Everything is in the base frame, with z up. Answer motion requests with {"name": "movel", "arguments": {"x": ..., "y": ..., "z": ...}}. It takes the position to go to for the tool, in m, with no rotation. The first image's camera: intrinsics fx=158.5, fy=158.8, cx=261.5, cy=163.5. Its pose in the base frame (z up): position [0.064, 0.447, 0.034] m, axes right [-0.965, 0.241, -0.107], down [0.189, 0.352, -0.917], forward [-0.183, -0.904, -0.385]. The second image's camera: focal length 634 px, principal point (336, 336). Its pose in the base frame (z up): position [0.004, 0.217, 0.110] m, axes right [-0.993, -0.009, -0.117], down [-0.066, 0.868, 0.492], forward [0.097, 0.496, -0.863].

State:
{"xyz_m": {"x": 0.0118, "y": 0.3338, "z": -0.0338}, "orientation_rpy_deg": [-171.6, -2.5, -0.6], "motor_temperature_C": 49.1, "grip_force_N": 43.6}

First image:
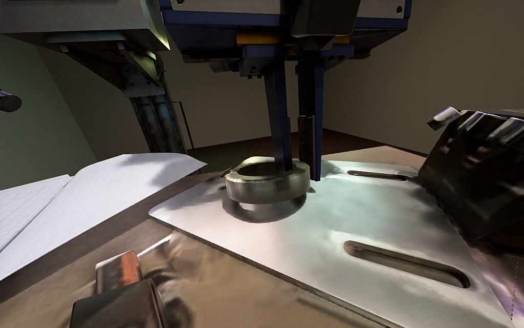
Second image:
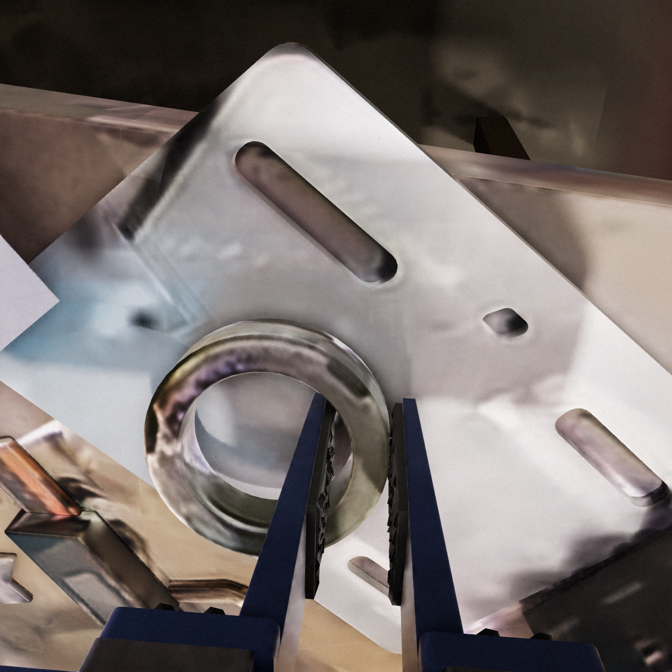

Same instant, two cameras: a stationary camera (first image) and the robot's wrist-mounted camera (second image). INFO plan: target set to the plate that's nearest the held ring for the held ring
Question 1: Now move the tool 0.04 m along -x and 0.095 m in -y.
{"name": "movel", "arguments": {"x": -0.0282, "y": 0.2388, "z": -0.0338}}
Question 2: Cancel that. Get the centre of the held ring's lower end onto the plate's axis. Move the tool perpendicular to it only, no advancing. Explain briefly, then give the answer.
Now at {"x": 0.0118, "y": 0.3338, "z": -0.0338}
Move by {"x": -0.0252, "y": -0.0005, "z": 0.0000}
x: 0.0118 - 0.0252 = -0.0134
y: 0.3338 - 0.0005 = 0.3333
z: -0.0338 + 0.0000 = -0.0338
Final answer: {"name": "movel", "arguments": {"x": -0.0134, "y": 0.3333, "z": -0.0338}}
